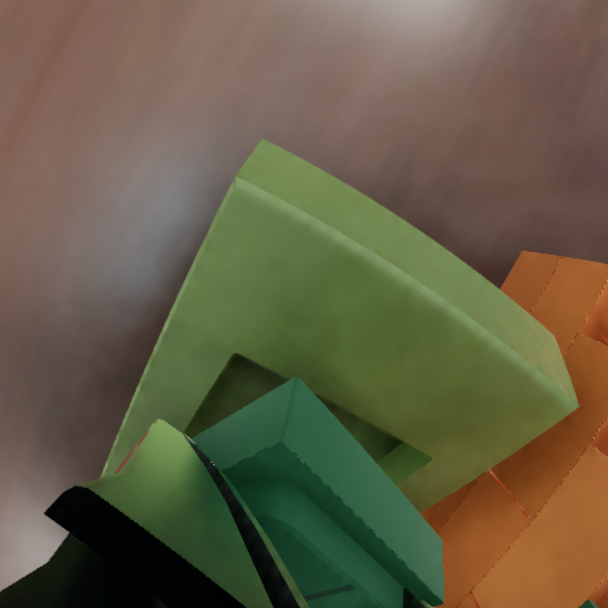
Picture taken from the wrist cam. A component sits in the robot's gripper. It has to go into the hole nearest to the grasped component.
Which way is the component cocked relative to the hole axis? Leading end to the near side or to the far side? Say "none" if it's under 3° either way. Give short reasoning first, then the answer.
If it were straight, the component would be seen about 59° from end-on
It's seen about 53° from end-on
Its back end leans 59 - 53 = 6° to the near side, so its leading end points to the far side
Answer: Far side

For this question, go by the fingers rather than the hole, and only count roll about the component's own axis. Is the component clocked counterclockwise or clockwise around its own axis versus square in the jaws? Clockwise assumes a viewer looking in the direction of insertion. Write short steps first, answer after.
Across its leading end, its midline runs from (193, 437) to (347, 571)
Square in the fingers, that would run from (181, 446) to (360, 566)
So it's rolled about 9° clockwise
Answer: Clockwise

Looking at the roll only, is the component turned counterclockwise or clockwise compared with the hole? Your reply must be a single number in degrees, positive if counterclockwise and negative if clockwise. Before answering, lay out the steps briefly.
Across its leading end, its midline runs from (193, 437) to (347, 571)
Matched to the hole, that would run from (171, 458) to (374, 559)
So it's rolled about 20° clockwise
Answer: -20

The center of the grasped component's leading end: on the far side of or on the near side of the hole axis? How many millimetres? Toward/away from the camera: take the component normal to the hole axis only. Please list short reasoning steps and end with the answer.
Leading end at (279, 512), hole at (284, 465)
Gap along the axis ≈ 15.7 mm
Pushed straight in, it lands at (297, 423)
Its miss has a component of 43.5 px to the near side
Scale that way ≈ 4.0 px/mm
Offset = 43.5 / 4.0 = 10.9 mm
Answer: 10.9 mm to the near side

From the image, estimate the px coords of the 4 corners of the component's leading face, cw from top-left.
(120, 480), (297, 374), (443, 541), (268, 592)

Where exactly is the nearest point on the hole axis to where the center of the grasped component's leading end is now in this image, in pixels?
(266, 548)

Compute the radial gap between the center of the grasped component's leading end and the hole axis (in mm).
10.9
